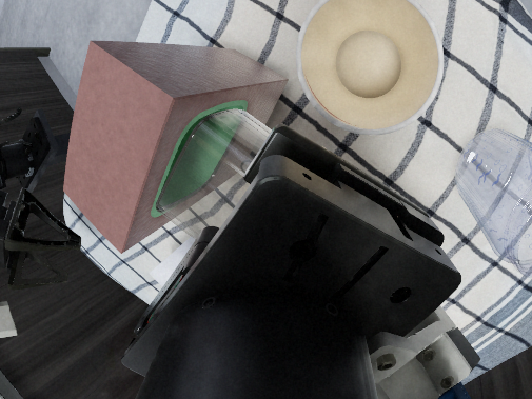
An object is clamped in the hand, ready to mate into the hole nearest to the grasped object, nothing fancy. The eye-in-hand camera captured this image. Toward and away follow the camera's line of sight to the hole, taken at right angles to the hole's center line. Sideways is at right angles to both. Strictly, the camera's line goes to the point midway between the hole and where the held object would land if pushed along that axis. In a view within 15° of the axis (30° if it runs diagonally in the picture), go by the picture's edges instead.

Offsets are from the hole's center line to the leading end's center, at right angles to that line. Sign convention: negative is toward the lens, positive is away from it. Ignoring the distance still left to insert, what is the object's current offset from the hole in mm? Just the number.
-7
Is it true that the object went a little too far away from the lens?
No
